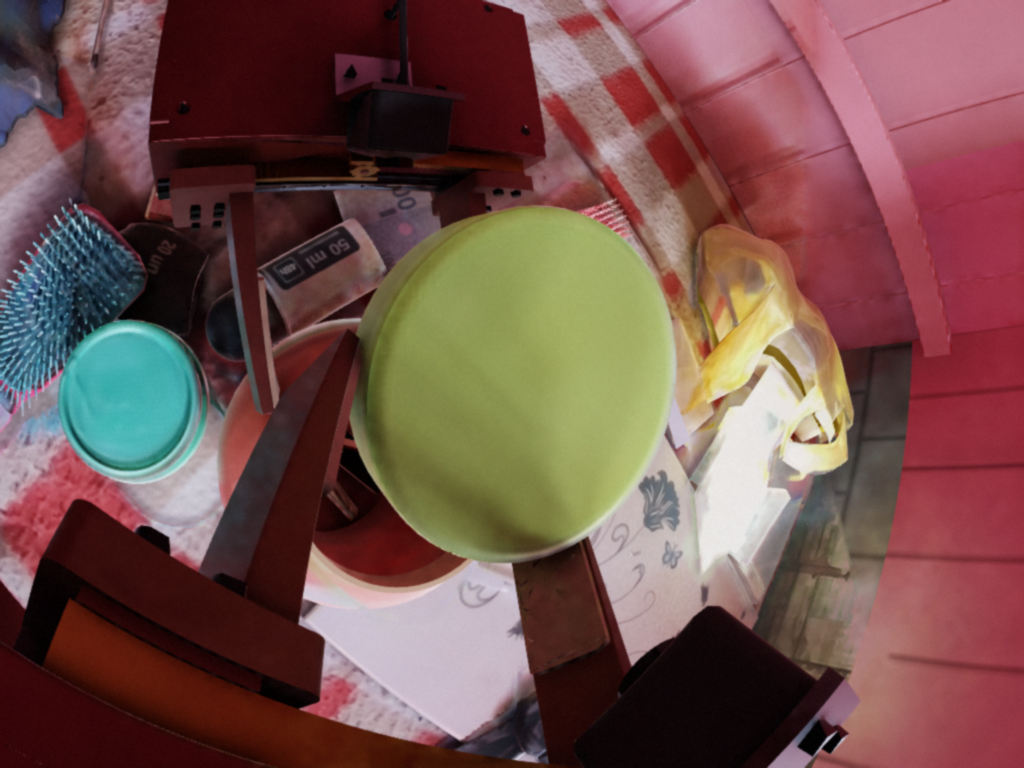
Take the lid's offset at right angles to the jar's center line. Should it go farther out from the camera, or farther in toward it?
Farther in toward the camera, 9.5 mm.
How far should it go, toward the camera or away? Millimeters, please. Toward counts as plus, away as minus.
+9.5 mm
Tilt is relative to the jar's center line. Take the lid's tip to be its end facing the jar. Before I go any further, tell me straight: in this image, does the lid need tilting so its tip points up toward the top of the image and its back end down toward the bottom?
No
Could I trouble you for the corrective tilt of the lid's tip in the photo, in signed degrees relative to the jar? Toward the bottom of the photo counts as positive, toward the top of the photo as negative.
+16°
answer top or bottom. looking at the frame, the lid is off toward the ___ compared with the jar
top
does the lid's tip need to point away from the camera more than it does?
no
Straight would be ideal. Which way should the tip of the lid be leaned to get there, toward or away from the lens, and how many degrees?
Toward the lens, 3°
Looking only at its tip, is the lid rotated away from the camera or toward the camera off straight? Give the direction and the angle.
Away from the camera, 3°
